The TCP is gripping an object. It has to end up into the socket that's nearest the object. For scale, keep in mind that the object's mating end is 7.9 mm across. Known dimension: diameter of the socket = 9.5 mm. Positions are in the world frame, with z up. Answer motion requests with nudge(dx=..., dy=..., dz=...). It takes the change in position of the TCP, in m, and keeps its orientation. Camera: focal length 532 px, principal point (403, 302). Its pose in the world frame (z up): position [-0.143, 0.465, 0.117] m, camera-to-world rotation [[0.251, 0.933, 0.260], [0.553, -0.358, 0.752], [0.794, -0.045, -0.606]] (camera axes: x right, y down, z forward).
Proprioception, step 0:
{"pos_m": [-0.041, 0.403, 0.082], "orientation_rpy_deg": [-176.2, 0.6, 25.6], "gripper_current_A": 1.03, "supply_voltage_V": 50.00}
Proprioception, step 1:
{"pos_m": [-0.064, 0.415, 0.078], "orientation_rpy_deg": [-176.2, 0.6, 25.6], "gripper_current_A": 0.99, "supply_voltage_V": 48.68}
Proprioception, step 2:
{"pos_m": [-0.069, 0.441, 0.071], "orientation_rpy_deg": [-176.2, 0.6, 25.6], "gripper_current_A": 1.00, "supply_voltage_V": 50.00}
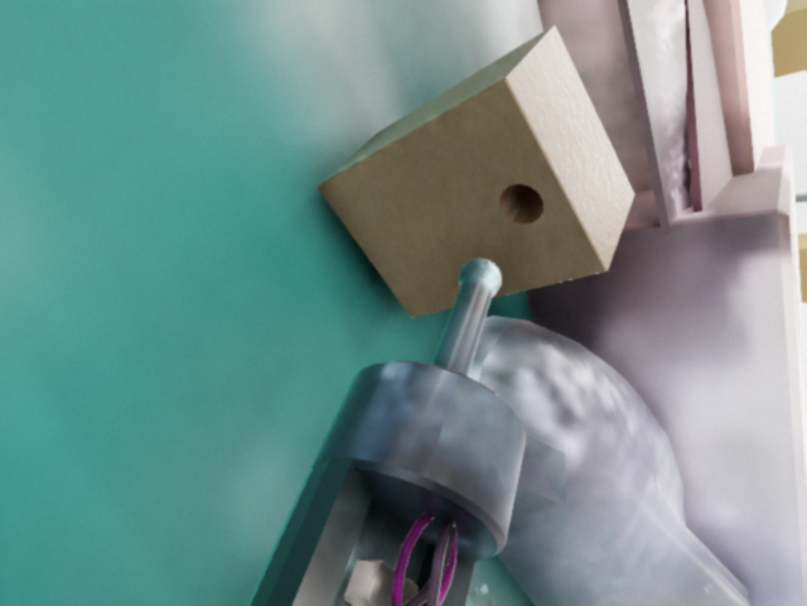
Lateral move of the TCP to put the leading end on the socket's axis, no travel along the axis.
nudge(dx=-0.001, dy=0.000, dz=0.001)

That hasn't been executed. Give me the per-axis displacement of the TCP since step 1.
[-0.005, 0.026, -0.007]
